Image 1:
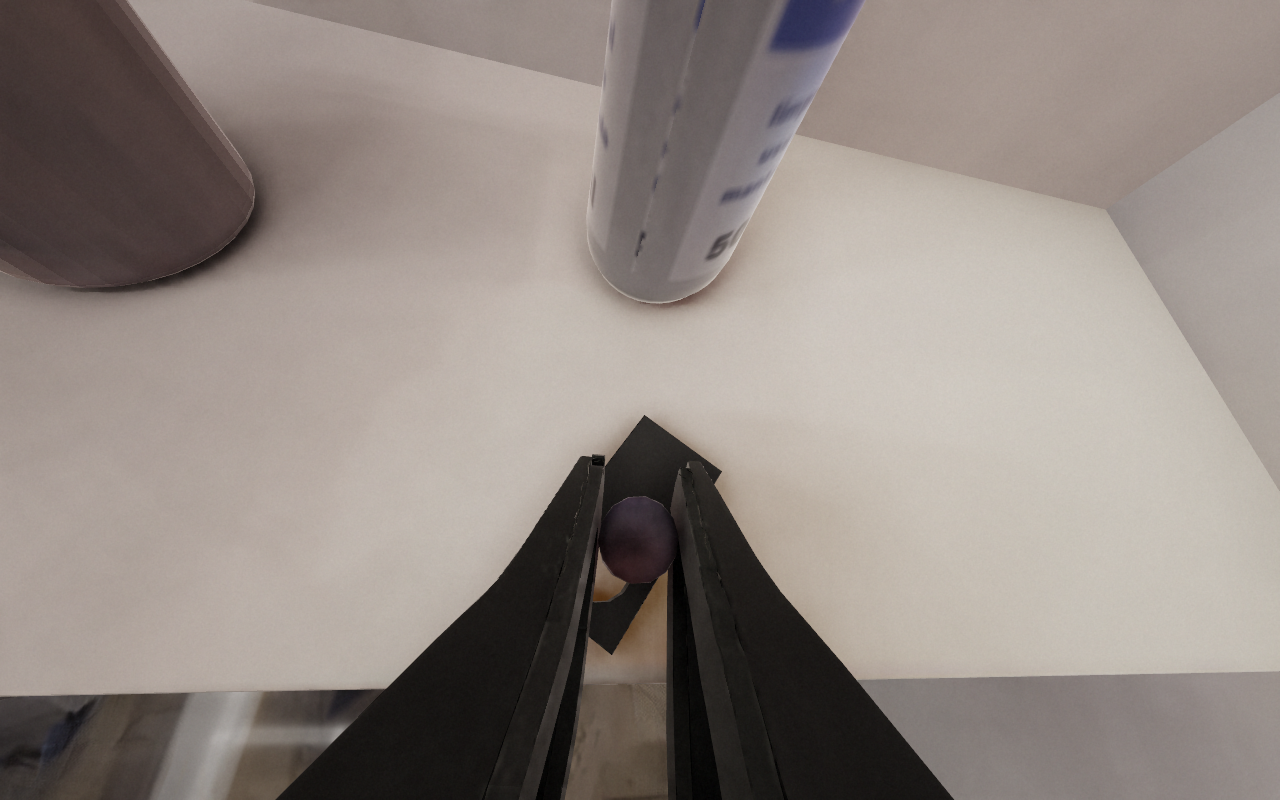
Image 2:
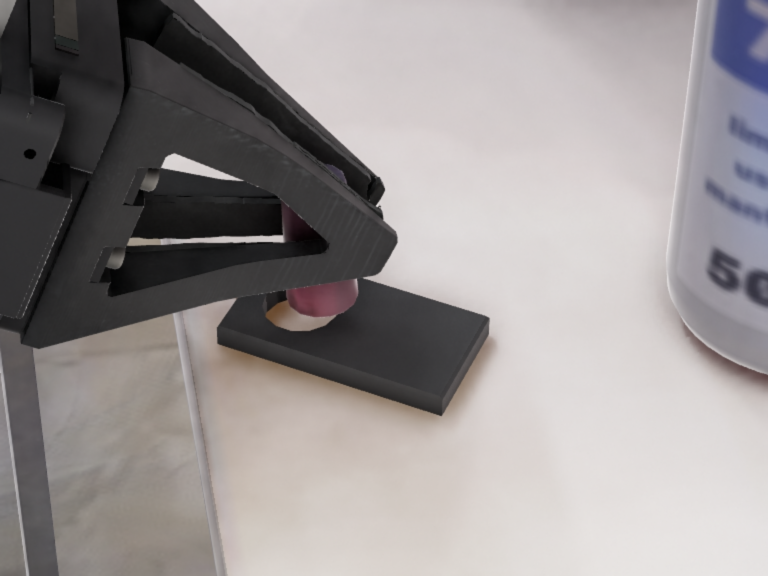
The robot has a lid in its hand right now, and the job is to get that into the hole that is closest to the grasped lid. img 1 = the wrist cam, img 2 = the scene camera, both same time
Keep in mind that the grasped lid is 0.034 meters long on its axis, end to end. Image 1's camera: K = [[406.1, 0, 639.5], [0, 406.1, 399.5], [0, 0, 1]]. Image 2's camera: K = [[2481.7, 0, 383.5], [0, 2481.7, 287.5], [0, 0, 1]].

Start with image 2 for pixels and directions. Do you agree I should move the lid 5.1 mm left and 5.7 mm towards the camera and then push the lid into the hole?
Not yet. That move goes the wrong way. Swing the lid's rear end 3.6° right and 7.5° towards the camera, pivoting on its leading end. Shift the lid 5.1 mm left and 5.7 mm away from the camera. Then guide it straight in.
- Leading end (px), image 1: (631, 545)
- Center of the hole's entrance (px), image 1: (601, 563)
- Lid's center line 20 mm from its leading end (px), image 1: (635, 541)
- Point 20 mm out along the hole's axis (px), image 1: (612, 560)
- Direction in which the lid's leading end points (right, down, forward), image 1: [-0.06, 0.37, 0.93]
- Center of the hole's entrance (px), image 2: (301, 305)
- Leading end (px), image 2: (322, 299)
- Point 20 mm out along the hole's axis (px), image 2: (300, 242)
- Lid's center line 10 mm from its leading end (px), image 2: (319, 263)
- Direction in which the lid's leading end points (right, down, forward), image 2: [0.05, 0.81, 0.59]
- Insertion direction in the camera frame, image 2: [-0.02, 0.73, 0.69]
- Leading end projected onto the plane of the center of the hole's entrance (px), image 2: (322, 321)
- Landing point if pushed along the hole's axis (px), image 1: (626, 547)

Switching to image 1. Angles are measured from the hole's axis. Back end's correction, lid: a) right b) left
a

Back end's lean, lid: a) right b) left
b
